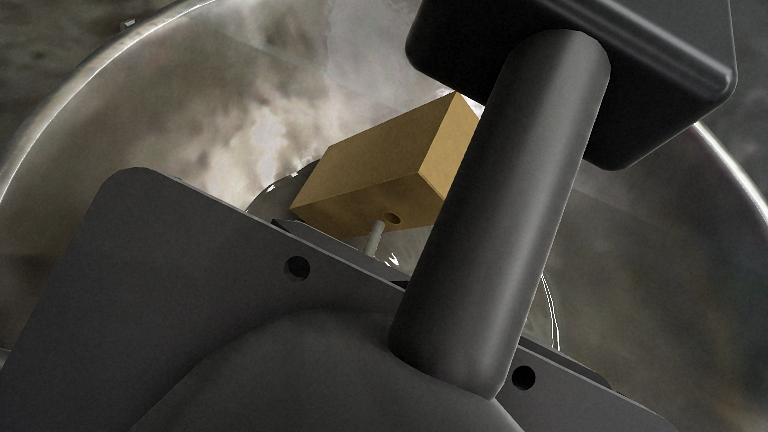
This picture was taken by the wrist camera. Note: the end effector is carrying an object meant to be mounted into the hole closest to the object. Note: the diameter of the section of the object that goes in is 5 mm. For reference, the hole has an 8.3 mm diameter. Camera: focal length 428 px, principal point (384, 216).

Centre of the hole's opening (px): (392, 218)
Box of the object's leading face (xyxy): [374, 219, 385, 226]
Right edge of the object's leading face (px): (385, 225)
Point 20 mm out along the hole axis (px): (374, 255)
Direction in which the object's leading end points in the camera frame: [0.31, -0.83, 0.47]
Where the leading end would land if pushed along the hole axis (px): (386, 210)
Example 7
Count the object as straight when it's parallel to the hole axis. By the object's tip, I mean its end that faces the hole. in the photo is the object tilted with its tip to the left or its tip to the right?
left
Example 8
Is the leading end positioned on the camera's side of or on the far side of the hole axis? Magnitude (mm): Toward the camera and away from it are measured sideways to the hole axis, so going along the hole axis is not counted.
4.4 mm to the camera's side
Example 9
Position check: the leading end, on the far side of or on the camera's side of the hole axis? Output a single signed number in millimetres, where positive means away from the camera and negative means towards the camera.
-4.4
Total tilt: 5 degrees
